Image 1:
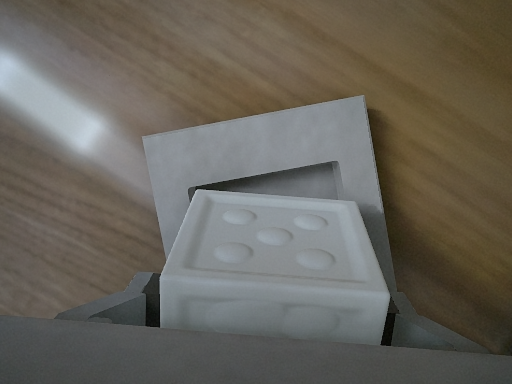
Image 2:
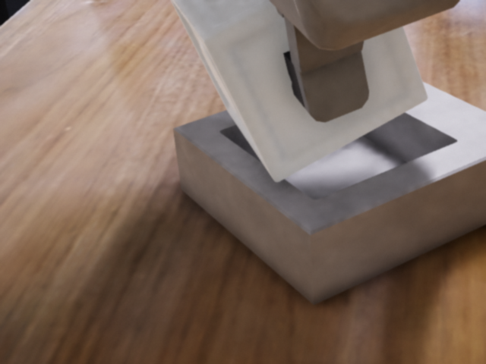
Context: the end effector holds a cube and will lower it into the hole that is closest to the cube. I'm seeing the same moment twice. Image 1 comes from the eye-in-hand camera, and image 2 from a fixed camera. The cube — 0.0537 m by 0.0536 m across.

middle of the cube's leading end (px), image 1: (270, 263)
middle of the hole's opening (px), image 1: (276, 249)
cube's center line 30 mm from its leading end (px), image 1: (268, 317)
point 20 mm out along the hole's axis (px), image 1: (277, 260)
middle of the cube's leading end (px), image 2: (322, 107)
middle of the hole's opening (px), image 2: (334, 135)
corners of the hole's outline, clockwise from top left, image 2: (218, 131), (351, 84), (459, 141), (314, 200)
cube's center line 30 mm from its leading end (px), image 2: (288, 31)
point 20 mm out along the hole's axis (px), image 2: (333, 81)
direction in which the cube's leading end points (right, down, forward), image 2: [0.39, 0.74, 0.55]
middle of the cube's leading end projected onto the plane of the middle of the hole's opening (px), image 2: (323, 135)
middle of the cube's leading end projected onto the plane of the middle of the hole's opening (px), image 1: (269, 257)
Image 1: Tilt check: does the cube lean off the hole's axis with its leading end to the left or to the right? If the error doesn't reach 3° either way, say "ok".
ok
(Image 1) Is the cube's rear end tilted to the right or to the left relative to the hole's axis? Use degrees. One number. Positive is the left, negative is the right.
1.5
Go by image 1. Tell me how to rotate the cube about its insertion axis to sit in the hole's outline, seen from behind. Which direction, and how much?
Counterclockwise, 14.8 degrees
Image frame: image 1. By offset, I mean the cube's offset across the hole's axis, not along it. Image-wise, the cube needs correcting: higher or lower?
Higher
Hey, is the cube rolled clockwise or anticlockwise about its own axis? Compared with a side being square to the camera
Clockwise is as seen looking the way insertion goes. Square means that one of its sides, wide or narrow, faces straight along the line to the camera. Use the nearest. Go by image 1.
clockwise
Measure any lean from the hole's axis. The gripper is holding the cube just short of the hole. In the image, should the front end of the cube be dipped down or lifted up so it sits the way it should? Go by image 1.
down
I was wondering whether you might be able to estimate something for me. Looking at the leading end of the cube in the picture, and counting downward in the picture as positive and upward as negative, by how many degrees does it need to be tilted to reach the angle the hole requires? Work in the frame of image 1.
+19.2°
